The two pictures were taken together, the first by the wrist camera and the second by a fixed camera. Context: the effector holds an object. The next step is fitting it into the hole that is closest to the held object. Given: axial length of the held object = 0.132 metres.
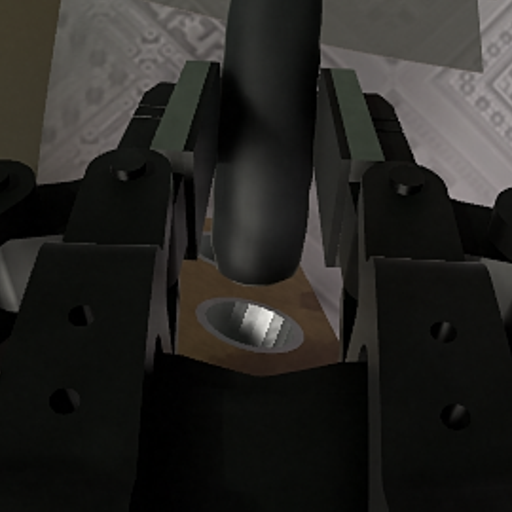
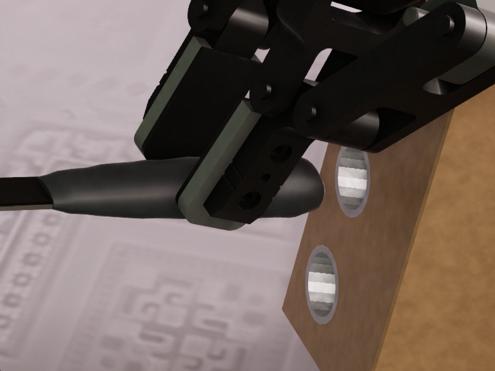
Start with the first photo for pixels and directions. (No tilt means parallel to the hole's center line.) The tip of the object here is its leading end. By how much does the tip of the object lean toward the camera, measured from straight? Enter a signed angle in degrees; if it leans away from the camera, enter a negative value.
-2°

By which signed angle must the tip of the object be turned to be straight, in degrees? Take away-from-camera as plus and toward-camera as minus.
-2°

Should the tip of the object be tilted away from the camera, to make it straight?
No

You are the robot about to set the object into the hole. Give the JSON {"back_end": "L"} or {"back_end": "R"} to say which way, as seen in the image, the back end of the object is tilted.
{"back_end": "L"}

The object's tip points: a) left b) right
b

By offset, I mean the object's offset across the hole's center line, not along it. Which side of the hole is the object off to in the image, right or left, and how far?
Left, 2.9 mm

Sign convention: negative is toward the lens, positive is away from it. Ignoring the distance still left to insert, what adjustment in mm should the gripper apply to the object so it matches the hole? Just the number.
-1.7

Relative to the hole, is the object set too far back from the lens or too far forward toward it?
Too far back from the lens, 1.7 mm.
